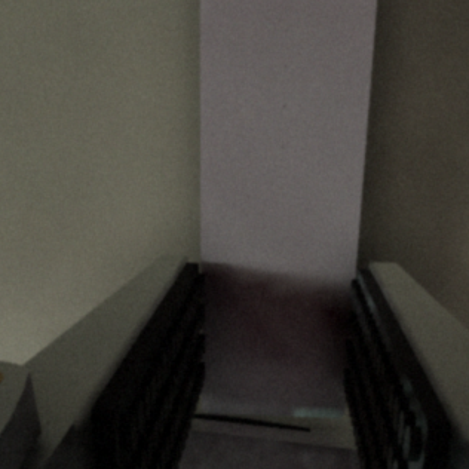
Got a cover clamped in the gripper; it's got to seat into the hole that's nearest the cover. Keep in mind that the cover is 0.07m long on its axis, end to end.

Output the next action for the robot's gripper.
Swing the cover's back end 5° right, pivoting on its leading end. Move the cover 6.3 mm left and 3.1 mm to the near side. Then guide it straight in.
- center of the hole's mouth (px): (236, 420)
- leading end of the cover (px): (272, 414)
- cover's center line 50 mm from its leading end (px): (285, 87)
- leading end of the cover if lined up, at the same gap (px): (236, 414)
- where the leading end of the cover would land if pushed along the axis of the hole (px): (272, 420)
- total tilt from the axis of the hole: 5°
